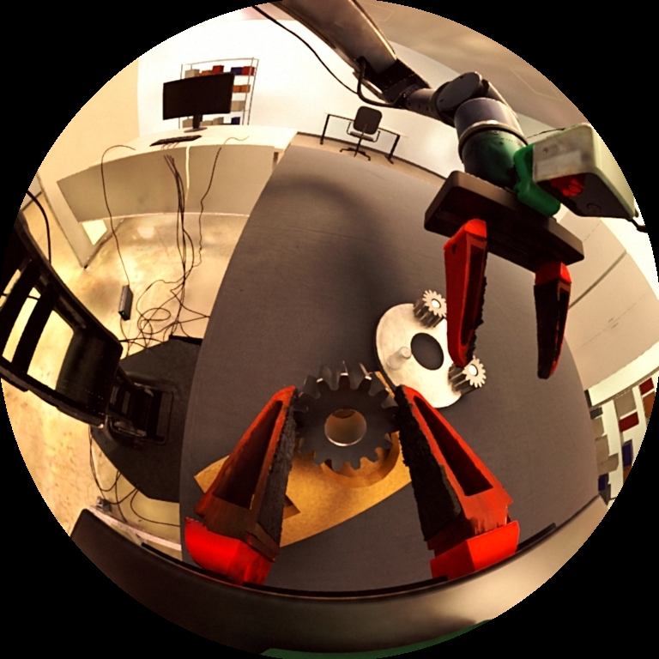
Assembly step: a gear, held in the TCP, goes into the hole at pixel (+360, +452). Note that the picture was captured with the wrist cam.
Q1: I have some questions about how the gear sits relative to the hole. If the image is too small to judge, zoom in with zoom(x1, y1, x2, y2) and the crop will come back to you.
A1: zoom(180, 260, 460, 540)
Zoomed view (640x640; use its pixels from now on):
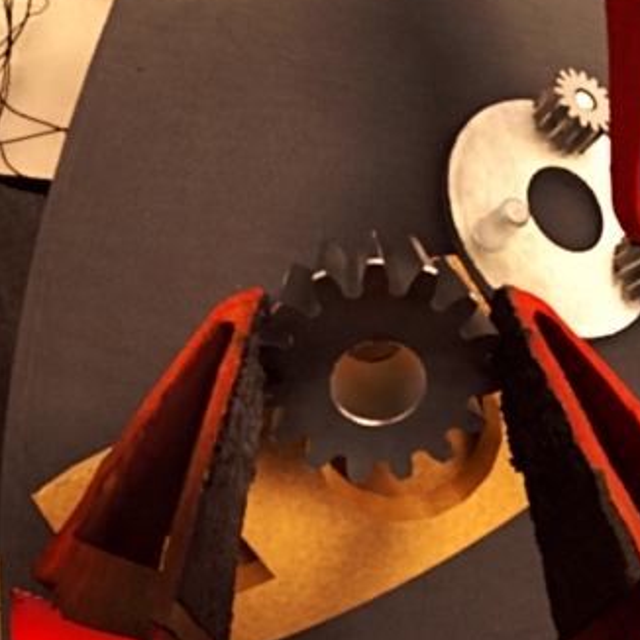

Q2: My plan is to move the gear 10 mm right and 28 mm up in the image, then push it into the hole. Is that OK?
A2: Not yet. That move goes the wrong way. Tilt the gear's tail end 15° up in the image, pivoting on its leading end. Shift the gear 10 mm right and 28 mm down in the image. Then push it straight in.
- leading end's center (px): [371, 329]
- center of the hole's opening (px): [411, 440]
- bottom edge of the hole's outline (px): [409, 521]
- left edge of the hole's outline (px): [315, 442]
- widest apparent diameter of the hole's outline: 188 px
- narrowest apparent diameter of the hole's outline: 167 px
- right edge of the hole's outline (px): [502, 433]
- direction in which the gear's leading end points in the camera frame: [0.01, -0.06, 1.00]
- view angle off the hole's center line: 21°
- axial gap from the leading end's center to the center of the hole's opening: 9 mm
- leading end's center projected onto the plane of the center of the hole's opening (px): [368, 324]
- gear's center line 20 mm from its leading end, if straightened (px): [380, 342]
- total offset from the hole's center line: 30 mm
